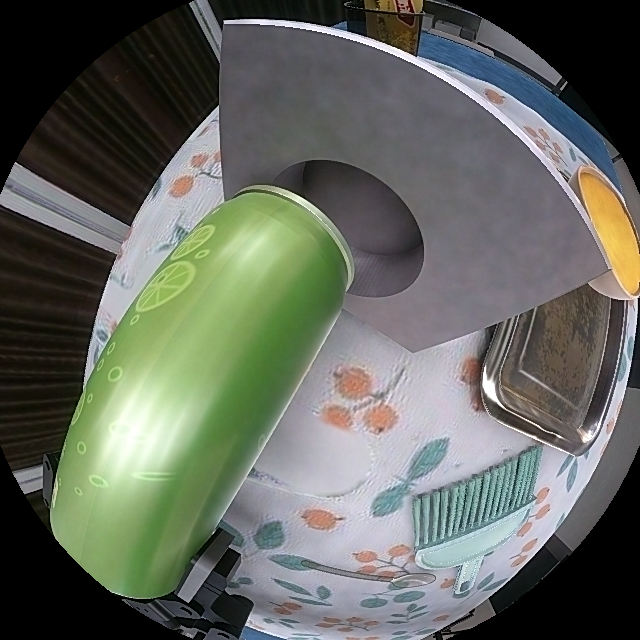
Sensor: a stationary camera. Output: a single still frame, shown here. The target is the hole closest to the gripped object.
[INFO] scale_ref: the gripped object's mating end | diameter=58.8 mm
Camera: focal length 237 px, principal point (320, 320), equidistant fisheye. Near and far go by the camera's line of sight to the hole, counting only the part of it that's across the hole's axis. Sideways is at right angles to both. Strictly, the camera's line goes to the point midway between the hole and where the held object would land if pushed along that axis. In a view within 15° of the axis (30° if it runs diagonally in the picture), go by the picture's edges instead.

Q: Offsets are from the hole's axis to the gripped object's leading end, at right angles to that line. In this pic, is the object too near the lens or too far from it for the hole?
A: Too far

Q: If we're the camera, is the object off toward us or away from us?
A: away from us

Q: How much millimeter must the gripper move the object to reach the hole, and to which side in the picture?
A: 12.9 mm to the right
